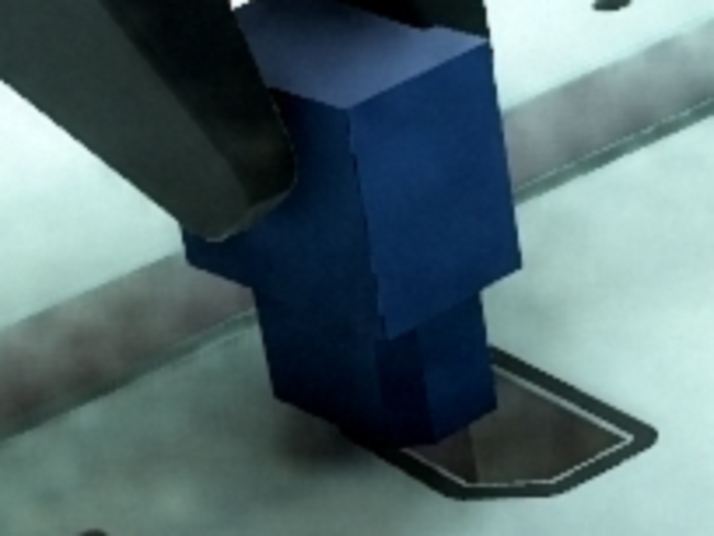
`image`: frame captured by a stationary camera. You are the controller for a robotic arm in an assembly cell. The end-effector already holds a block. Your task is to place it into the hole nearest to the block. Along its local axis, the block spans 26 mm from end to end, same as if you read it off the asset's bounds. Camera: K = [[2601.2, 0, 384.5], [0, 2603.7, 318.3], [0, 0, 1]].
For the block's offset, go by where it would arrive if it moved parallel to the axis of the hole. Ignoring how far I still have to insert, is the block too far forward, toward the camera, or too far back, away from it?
It's too far back.

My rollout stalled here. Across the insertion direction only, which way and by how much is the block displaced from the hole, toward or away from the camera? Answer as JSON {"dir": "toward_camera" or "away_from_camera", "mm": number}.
{"dir": "away_from_camera", "mm": 5.3}

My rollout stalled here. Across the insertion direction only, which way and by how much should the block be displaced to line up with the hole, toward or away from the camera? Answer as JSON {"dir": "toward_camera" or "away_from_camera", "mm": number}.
{"dir": "toward_camera", "mm": 5.3}

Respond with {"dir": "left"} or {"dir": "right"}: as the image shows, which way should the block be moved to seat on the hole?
{"dir": "right"}

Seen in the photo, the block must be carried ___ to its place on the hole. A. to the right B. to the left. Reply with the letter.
A

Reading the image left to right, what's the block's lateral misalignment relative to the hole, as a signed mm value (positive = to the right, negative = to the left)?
-6.7 mm
